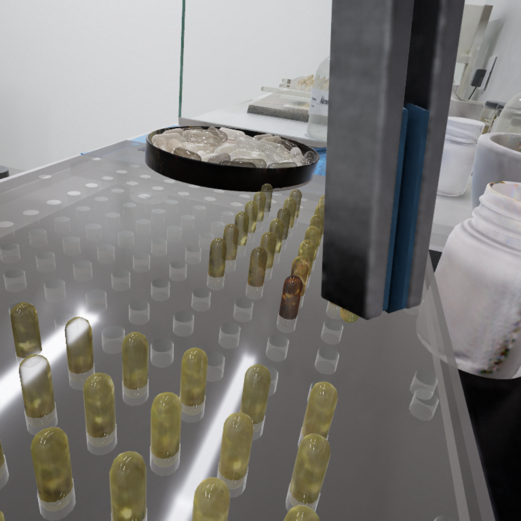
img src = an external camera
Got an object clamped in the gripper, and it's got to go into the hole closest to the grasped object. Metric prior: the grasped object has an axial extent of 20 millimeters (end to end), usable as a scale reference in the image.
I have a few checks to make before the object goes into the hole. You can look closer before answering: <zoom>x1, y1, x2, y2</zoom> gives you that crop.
<zoom>300, 280, 400, 380</zoom>
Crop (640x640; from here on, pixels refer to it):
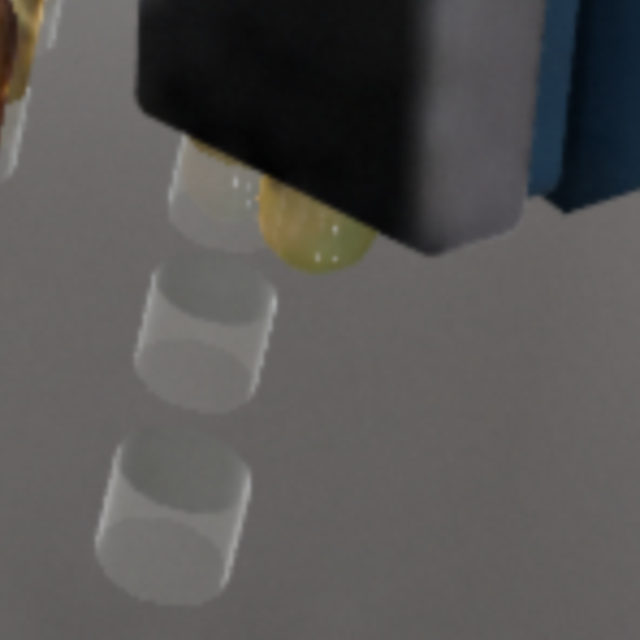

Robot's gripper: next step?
Shift the object 4.1 mm left and 3.0 mm to the far side. Then slide it straight in.
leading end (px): [306, 263]
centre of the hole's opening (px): [215, 287]
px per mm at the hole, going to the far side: 10.7
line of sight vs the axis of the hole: 57°
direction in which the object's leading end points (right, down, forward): [-0.12, 0.89, 0.45]
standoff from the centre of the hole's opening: 4.7 mm
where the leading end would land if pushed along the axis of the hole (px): [287, 341]
